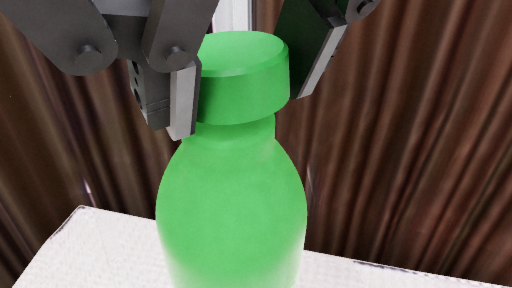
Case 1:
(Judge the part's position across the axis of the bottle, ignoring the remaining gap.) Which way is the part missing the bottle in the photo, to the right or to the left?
It's missing it to the right.
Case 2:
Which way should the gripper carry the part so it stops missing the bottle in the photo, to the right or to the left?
It should carry it to the left.
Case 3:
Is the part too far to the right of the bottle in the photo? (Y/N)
Y
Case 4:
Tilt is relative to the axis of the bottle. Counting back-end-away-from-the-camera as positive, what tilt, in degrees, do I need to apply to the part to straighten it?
-9 degrees
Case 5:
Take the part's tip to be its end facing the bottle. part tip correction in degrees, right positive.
-4
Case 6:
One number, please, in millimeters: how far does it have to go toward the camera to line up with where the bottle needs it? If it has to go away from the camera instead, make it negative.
+4 mm
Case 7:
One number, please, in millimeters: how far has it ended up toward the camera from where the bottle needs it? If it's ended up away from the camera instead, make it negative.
-4 mm
